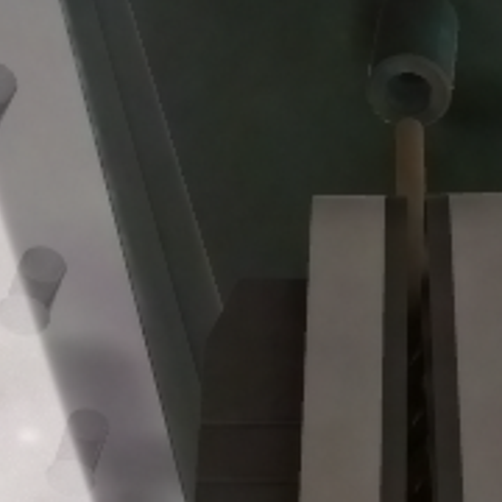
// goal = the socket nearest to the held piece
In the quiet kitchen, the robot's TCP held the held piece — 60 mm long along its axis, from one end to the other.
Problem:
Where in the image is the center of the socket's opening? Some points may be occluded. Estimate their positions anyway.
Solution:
(408, 93)

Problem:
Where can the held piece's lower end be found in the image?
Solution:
(409, 128)

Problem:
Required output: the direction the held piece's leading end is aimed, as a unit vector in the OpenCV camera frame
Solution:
[-0.08, -0.57, 0.82]

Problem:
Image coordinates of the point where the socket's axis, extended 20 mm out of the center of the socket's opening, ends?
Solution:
(392, 214)

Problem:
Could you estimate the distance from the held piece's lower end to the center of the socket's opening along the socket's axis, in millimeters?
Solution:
3.5 mm

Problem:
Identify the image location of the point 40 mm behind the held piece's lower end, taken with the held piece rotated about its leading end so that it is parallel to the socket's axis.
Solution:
(372, 412)

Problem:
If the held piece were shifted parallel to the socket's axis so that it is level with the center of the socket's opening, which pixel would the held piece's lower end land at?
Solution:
(411, 108)

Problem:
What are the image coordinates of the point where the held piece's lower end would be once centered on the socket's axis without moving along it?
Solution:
(405, 113)

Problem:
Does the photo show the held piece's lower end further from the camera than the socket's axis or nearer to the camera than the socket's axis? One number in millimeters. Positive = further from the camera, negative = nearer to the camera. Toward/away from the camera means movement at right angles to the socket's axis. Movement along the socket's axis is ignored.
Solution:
1.5

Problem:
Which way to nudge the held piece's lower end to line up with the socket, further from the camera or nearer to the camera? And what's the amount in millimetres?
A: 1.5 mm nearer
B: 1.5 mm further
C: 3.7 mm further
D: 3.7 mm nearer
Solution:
A

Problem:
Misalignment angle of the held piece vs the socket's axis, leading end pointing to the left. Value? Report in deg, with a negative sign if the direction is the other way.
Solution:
5

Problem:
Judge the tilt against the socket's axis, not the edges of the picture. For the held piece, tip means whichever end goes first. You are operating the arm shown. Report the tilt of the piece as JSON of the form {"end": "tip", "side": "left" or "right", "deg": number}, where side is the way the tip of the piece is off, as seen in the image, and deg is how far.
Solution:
{"end": "tip", "side": "left", "deg": 5}

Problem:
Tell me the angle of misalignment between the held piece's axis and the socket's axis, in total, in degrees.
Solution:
5 degrees
